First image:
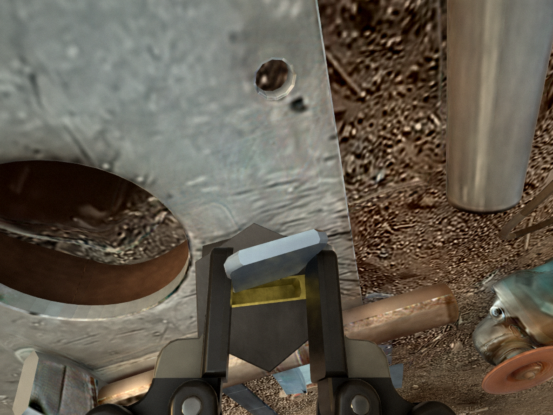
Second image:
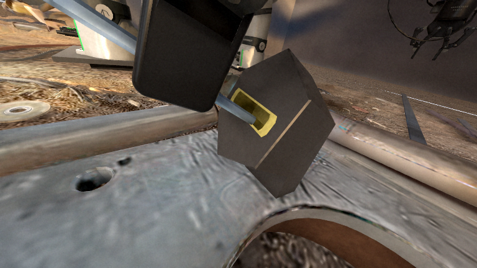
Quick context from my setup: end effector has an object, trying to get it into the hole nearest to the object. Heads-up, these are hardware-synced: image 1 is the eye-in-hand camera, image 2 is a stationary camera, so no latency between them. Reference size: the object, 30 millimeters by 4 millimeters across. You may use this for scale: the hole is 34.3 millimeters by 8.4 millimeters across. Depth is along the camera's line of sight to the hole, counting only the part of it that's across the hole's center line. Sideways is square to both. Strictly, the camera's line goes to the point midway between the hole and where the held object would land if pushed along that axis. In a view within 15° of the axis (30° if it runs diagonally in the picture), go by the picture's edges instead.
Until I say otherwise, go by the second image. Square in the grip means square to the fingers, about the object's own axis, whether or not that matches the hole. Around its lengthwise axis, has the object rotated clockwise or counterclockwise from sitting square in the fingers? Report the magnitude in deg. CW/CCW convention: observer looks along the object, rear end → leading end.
Counterclockwise, 18 degrees
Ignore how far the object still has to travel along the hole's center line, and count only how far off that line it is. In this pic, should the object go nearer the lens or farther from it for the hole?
Nearer
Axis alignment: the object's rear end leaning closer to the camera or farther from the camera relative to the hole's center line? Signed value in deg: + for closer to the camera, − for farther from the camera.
1
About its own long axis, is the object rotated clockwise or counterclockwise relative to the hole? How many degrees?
Counterclockwise, 11 degrees
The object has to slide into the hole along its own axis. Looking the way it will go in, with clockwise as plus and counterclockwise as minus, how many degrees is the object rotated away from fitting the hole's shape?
-11°
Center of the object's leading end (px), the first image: (265, 278)
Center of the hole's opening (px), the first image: (261, 291)
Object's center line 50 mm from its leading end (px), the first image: (275, 256)
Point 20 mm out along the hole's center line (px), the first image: (263, 283)
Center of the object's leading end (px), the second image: (238, 112)
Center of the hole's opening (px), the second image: (247, 107)
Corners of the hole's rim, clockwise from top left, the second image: (239, 90), (271, 115), (259, 131), (232, 102)
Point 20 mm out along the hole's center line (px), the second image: (214, 87)
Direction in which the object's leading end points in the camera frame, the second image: [0.71, 0.35, 0.60]
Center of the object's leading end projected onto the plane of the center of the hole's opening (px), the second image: (240, 113)
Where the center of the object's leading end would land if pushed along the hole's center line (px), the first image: (265, 279)
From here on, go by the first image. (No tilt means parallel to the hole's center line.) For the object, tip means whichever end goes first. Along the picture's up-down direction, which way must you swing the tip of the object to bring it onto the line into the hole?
Downward
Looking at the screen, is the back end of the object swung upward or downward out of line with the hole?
downward
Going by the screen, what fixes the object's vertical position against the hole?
Bring it lower
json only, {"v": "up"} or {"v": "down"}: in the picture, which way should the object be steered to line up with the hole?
{"v": "down"}
